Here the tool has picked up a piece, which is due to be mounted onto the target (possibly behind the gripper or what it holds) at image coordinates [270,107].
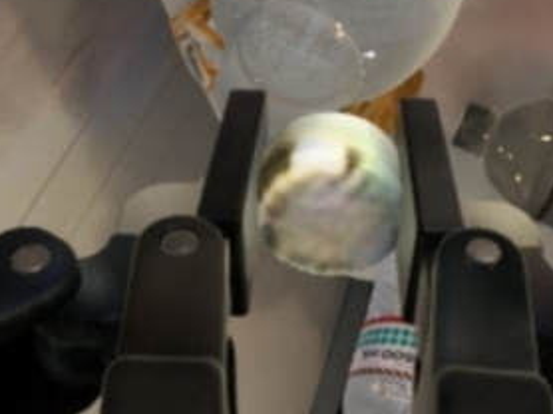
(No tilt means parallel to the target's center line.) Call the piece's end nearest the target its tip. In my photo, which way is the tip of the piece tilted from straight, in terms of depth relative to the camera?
Away from the camera
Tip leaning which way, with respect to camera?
Away from the camera.
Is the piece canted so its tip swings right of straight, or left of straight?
Left
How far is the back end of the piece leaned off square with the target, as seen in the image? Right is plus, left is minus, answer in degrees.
7.2°
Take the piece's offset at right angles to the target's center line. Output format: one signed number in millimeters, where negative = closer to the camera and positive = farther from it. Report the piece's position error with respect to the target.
2.6
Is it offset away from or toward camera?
Away
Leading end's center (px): (331,177)
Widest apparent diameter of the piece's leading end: 144 px
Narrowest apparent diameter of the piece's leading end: 121 px
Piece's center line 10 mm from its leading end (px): (330,207)
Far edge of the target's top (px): (258,143)
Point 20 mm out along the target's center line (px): (232,187)
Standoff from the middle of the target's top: 7.7 mm
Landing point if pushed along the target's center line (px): (341,147)
